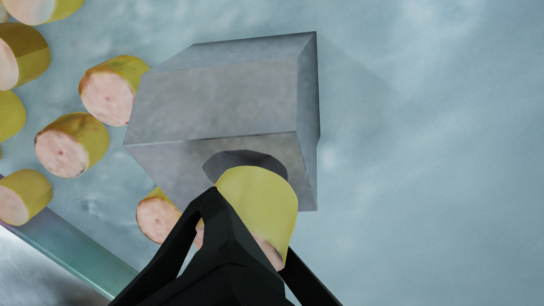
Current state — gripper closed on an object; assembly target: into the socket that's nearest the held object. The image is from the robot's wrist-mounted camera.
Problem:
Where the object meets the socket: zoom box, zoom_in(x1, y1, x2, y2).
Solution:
zoom_in(150, 80, 350, 280)
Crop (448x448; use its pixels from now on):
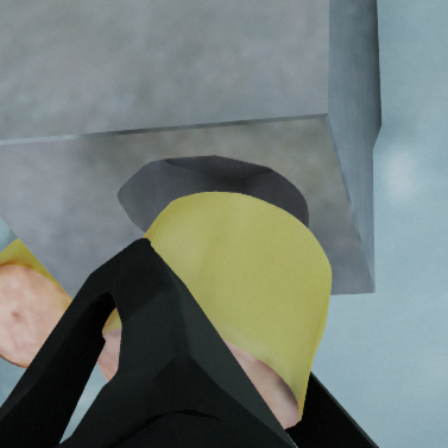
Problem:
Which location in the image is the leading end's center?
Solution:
(246, 244)
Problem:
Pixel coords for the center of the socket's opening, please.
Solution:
(216, 208)
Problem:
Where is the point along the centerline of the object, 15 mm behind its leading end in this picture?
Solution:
(224, 306)
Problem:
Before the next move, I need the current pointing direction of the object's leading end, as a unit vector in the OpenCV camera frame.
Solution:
[0.26, -0.72, 0.65]
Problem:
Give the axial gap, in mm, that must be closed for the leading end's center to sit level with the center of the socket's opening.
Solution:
10.4 mm
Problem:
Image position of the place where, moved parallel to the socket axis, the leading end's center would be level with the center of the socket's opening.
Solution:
(249, 198)
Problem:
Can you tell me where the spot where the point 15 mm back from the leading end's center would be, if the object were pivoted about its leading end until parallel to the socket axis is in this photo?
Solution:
(241, 315)
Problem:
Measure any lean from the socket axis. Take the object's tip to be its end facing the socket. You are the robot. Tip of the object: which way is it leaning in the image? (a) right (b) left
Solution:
a
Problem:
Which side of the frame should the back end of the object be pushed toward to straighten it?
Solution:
Right
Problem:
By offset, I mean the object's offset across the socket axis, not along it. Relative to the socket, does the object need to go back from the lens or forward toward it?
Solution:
Back from the lens, 4.9 mm.
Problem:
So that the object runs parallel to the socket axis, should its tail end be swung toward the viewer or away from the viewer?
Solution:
away
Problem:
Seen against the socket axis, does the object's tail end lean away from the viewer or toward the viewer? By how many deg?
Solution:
toward, 8°
